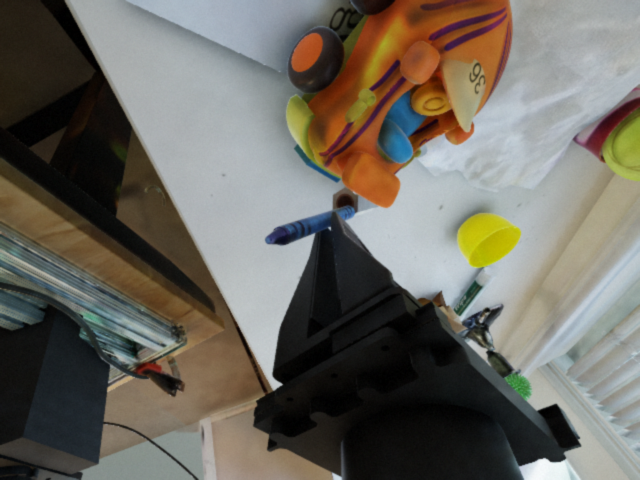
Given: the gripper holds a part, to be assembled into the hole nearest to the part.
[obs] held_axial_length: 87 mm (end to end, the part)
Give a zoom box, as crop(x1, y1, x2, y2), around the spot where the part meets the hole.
crop(300, 150, 400, 250)
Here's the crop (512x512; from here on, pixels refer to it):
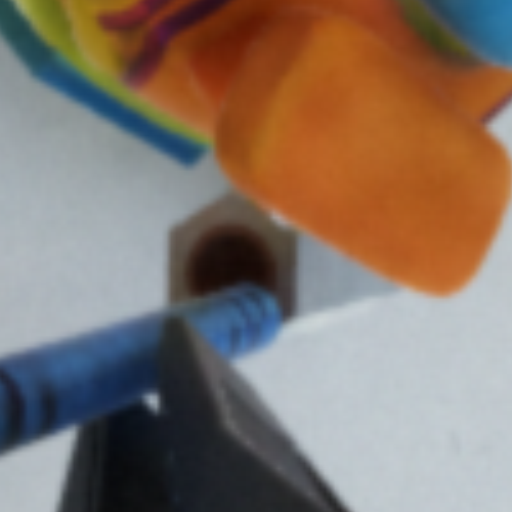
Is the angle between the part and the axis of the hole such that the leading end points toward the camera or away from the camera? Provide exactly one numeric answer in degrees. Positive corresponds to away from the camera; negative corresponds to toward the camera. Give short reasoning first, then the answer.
Leading end at (248, 318)
50 mm back along its center line: (57, 385)
If it were straight, that would be at (46, 373)
The difference has a component of 8.1 px toward the camera
At about 8.73 px/mm, that's 8.1 / 8.73 = 0.9 mm
Its back end leans asin(0.9 / 50) = 1° that way, so its leading end points away from the camera
=> 1
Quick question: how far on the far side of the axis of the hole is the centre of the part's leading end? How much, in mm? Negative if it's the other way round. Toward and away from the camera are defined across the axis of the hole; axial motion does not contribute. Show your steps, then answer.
Leading end at (248, 318), hole at (230, 273)
Gap along the axis ≈ 2.1 mm
Pushed straight in, it lands at (255, 317)
Its miss has a component of 15.0 px toward the camera
Scale that way ≈ 7.34 px/mm
Offset = 15.0 / 7.34 = 2.0 mm
=> -2.0
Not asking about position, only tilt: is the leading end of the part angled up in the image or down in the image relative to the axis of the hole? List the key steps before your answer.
Leading end at (248, 318)
50 mm back along its center line: (57, 385)
If it were straight, that would be at (46, 373)
The difference has a component of 14.4 px down in the image
At about 10.2 px/mm, that's 14.4 / 10.2 = 1.4 mm
Its back end leans asin(1.4 / 50) = 2° that way, so its leading end points up in the image
=> Up
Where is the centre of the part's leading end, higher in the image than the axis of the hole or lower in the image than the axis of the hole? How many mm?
6.0 mm lower
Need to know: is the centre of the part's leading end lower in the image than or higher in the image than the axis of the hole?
Lower
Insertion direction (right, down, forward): [0.47, -0.18, 0.86]
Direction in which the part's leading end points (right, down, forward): [0.45, -0.20, 0.87]
